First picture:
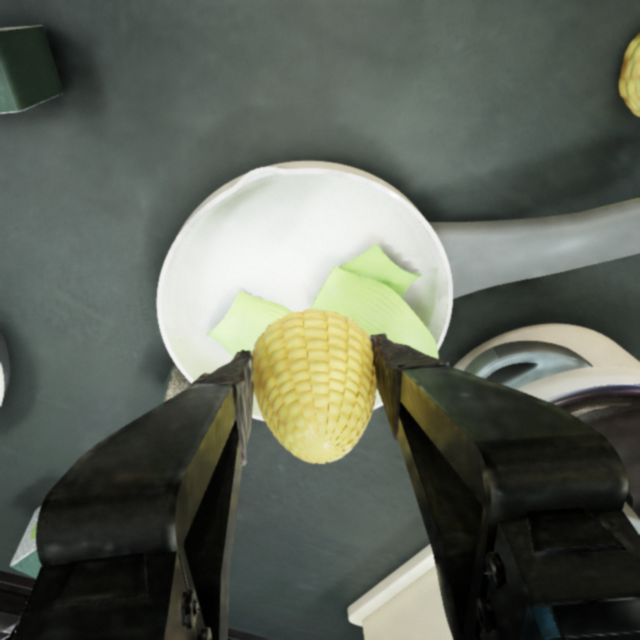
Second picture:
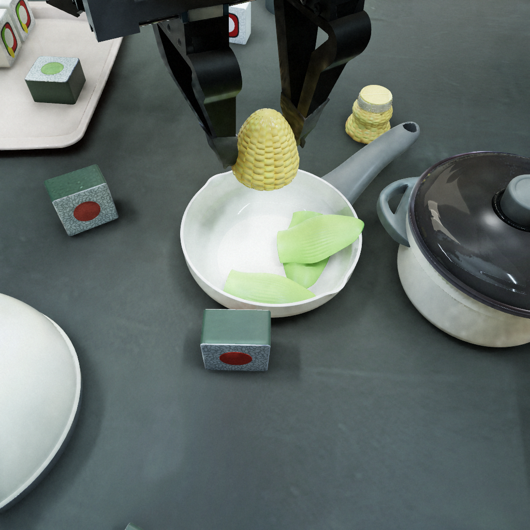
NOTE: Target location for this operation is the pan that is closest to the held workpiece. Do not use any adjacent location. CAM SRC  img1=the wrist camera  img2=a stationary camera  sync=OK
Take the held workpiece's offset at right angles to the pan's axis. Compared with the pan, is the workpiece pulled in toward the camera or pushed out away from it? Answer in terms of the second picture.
Pushed out
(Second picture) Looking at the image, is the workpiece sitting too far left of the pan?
Yes
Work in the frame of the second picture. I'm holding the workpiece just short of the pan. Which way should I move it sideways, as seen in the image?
Right.
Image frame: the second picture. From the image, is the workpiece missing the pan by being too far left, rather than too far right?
Yes
